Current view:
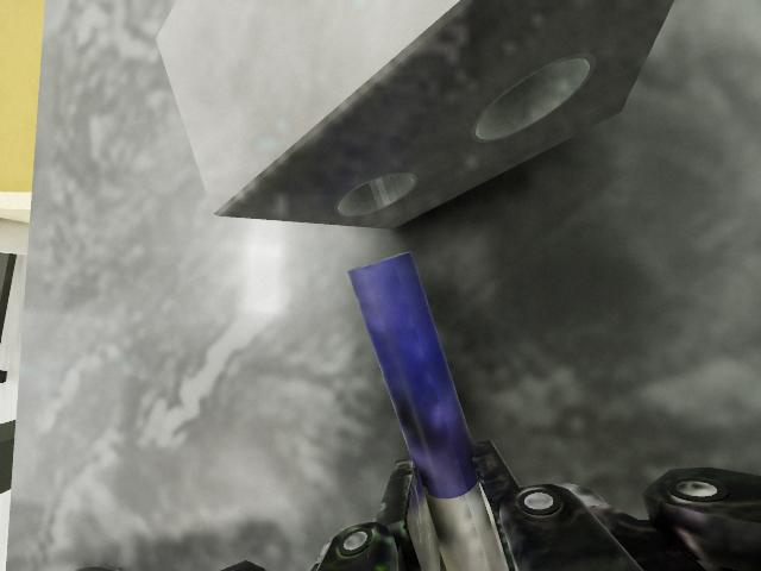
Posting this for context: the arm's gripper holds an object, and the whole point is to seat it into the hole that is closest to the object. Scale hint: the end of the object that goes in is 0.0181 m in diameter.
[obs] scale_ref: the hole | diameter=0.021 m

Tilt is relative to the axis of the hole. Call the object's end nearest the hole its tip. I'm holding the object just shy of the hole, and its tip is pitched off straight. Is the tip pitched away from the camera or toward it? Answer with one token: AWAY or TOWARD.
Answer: TOWARD
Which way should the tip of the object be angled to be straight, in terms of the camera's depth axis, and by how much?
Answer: Away from the camera, 8°
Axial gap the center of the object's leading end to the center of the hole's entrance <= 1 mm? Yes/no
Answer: No
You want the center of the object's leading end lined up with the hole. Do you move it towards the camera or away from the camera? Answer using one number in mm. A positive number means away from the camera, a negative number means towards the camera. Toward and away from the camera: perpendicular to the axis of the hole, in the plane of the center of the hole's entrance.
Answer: -0.9
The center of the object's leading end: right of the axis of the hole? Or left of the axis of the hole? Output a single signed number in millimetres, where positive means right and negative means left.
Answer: -5.0
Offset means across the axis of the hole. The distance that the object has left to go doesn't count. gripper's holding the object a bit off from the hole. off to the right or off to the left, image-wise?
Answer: to the left
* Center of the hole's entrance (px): [376, 196]
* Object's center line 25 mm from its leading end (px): [409, 347]
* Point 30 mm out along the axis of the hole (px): [415, 304]
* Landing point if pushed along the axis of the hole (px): [358, 204]
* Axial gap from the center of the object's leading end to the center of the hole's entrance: 15.6 mm
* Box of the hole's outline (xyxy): [337, 174, 413, 214]
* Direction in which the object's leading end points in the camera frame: [-0.33, -0.94, -0.08]
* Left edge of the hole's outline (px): [338, 211]
